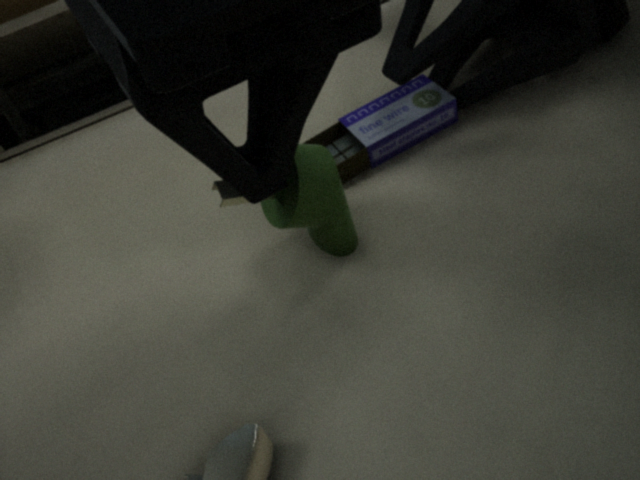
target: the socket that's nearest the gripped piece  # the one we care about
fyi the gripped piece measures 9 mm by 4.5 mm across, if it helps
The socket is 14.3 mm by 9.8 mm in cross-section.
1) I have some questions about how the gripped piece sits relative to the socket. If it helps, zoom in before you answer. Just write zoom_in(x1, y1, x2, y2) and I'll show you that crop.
zoom_in(190, 130, 310, 250)
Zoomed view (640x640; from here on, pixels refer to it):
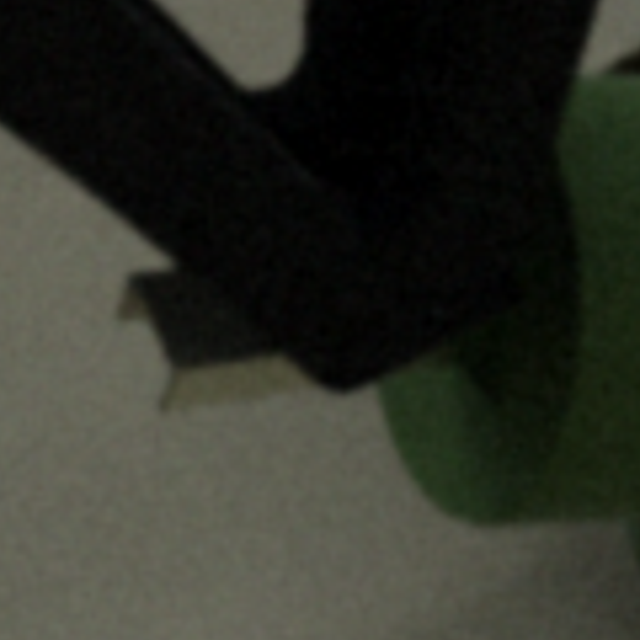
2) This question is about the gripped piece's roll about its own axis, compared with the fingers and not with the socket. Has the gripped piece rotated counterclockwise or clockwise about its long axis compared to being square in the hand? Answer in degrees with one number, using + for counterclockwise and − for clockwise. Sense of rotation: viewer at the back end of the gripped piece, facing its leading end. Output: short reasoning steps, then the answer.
Across its leading end, its midline runs from (431, 252) to (481, 343)
Square in the fingers, that would run from (427, 264) to (485, 332)
So it's rolled about 14° clockwise
=> -14
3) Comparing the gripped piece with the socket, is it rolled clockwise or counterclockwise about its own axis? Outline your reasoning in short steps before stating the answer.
Across its leading end, its midline runs from (431, 252) to (481, 343)
Matched to the socket, that would run from (427, 266) to (485, 329)
So it's rolled about 17° clockwise
=> Clockwise
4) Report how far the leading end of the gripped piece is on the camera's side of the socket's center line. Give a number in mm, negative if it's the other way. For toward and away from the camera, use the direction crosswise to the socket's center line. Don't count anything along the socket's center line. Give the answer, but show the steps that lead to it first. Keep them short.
Leading end at (456, 297), socket at (468, 299)
Gap along the axis ≈ 2.6 mm
Pushed straight in, it lands at (487, 297)
Its miss has a component of 19.0 px closer to the camera
Scale that way ≈ 6.46 px/mm
Offset = 19.0 / 6.46 = 2.9 mm
=> +2.9
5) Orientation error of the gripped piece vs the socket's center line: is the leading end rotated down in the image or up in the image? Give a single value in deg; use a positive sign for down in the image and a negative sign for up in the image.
-7
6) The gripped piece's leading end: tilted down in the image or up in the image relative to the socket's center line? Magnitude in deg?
7 deg up
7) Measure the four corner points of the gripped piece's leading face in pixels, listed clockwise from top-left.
(439, 232), (490, 323), (472, 363), (422, 273)
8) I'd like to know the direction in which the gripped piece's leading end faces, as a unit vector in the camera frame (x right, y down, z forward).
[0.83, -0.17, 0.53]
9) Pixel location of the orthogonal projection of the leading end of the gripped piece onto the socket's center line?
(437, 299)
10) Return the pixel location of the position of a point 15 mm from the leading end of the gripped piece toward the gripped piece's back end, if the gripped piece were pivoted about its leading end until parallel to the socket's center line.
(270, 298)
